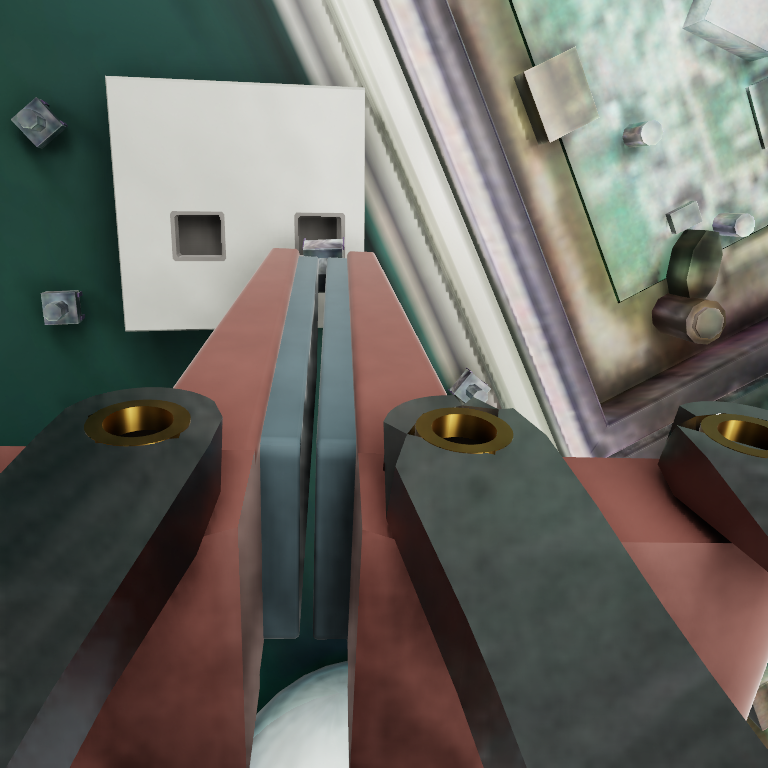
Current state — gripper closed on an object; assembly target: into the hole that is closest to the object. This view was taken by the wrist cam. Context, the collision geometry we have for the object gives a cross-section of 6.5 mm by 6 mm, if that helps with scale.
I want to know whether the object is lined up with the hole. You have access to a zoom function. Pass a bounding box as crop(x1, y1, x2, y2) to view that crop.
crop(250, 200, 380, 330)
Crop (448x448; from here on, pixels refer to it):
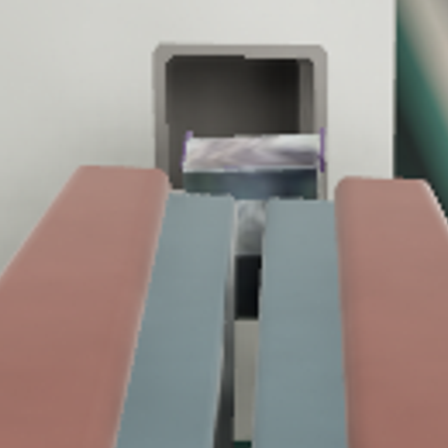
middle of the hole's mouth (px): [241, 127]
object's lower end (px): [259, 182]
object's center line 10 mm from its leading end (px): [249, 281]
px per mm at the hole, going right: 20.0
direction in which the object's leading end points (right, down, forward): [-0.02, -0.59, 0.81]
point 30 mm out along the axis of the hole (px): [322, 157]
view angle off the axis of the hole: 6.2 degrees
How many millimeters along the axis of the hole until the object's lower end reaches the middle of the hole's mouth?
Hard to tell from nearly end-on: about 2 to 15 mm. A look from the side would settle it.
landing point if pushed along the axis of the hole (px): [243, 173]
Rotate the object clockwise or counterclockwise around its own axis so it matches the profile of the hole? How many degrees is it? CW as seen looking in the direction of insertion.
clockwise, 4.3 degrees
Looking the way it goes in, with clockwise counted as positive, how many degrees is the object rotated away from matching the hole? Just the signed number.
-4.3
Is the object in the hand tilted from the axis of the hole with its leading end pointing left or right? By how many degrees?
right, 8.9 degrees
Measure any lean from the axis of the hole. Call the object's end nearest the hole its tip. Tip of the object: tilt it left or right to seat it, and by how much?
Left by 8.9°
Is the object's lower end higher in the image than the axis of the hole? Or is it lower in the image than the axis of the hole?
lower
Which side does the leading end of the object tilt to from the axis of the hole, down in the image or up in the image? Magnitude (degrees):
up, 22.0 degrees
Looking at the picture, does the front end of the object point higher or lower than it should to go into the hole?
higher
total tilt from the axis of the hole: 23.9 degrees
